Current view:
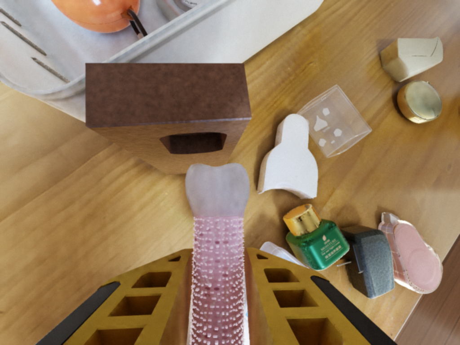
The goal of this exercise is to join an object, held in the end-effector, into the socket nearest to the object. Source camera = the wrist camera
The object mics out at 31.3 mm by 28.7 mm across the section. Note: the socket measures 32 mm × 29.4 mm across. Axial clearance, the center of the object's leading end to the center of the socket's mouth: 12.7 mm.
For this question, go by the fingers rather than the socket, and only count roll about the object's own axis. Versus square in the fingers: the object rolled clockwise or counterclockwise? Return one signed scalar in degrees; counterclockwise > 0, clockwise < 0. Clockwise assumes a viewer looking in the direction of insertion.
+8
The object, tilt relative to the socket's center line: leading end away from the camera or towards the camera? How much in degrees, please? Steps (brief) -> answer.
Leading end at [220, 168]
50 mm back along its center line: [219, 272]
If it were straight, that would be at [232, 272]
The difference has a component of 0.7 px away from the camera
At about 0.96 px/mm, that's 0.7 / 0.96 = 0.7 mm
Its rear end leans asin(0.7 / 50) = 1° that way, so its leading end points towards the camera
Final answer: 1° towards
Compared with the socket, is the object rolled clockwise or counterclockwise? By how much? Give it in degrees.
13° counterclockwise
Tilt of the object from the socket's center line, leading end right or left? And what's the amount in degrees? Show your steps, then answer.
Leading end at [220, 168]
50 mm back along its center line: [219, 272]
If it were straight, that would be at [232, 272]
The difference has a component of 12.8 px left
At about 2.13 px/mm, that's 12.8 / 2.13 = 6.0 mm
Its rear end leans asin(6.0 / 50) = 7° that way, so its leading end points right
Final answer: 7° right
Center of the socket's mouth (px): [195, 145]
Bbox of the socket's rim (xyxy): [160, 132, 226, 154]
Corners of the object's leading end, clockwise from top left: [188, 162], [242, 161], [243, 171], [205, 172]
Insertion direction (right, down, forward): [-0.12, -0.98, 0.13]
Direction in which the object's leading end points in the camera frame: [0.00, -0.99, 0.13]
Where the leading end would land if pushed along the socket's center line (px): [217, 144]
